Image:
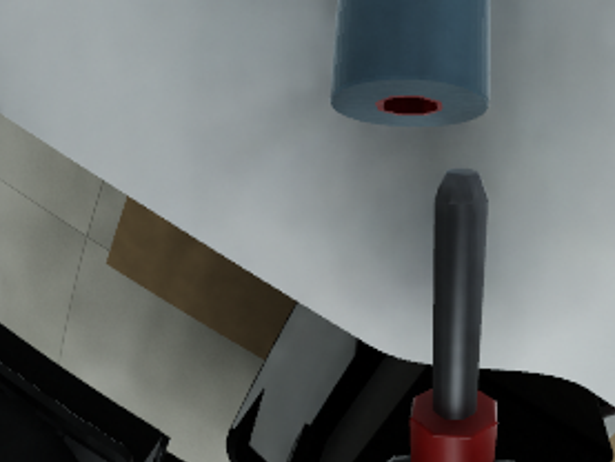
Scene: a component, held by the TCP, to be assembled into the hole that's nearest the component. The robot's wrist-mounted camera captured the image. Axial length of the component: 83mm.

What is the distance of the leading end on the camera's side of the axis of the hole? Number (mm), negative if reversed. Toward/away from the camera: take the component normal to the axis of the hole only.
4.0
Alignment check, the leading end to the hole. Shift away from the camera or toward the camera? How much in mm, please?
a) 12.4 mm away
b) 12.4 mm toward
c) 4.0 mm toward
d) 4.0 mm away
d
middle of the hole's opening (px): (409, 106)
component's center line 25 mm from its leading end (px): (457, 318)
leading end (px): (462, 171)
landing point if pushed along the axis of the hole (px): (464, 99)
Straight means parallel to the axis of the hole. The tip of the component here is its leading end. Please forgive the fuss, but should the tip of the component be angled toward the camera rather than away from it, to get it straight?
No
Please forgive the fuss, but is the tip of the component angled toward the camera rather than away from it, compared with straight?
Yes
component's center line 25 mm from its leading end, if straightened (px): (457, 338)
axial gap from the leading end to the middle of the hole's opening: 11.4 mm
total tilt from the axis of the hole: 24°
